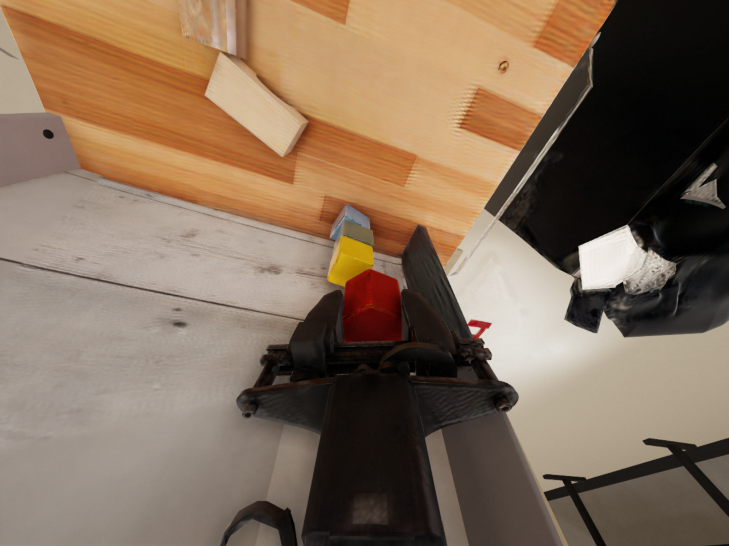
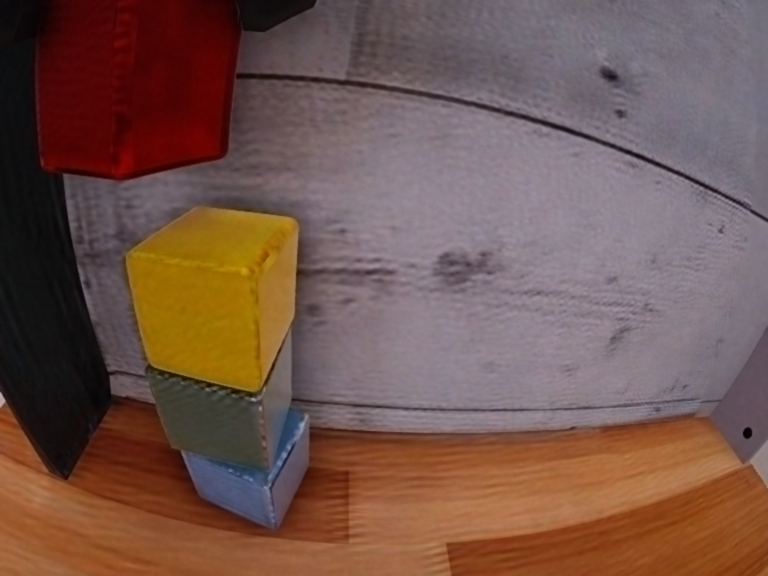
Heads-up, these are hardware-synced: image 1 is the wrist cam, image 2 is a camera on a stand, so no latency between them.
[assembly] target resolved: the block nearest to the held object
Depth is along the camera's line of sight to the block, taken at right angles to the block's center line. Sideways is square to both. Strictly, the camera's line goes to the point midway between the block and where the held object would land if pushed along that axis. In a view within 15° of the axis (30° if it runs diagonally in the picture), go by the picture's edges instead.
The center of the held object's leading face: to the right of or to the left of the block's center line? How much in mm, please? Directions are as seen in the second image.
16.2 mm left
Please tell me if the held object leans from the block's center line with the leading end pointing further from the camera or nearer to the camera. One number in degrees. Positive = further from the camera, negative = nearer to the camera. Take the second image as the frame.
7
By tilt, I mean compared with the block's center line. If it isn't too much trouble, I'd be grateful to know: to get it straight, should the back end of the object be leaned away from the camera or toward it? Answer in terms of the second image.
Away
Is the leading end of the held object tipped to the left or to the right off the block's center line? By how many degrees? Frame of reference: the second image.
1° left
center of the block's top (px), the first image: (349, 273)
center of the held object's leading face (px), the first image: (372, 293)
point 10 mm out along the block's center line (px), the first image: (349, 281)
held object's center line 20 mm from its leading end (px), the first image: (372, 310)
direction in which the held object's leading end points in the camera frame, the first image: [0.02, -0.51, 0.86]
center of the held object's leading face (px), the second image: (139, 147)
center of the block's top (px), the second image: (217, 230)
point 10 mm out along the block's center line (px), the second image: (217, 184)
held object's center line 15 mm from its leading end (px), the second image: (140, 75)
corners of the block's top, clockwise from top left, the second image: (124, 250), (193, 204), (298, 217), (256, 270)
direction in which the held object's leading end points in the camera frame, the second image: [-0.21, 0.81, 0.55]
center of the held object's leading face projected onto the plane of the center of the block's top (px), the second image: (144, 226)
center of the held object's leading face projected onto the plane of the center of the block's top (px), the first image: (371, 278)
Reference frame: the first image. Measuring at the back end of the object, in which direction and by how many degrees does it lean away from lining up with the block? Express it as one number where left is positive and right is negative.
+2°
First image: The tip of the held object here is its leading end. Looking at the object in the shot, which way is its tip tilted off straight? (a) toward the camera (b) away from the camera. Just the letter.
b
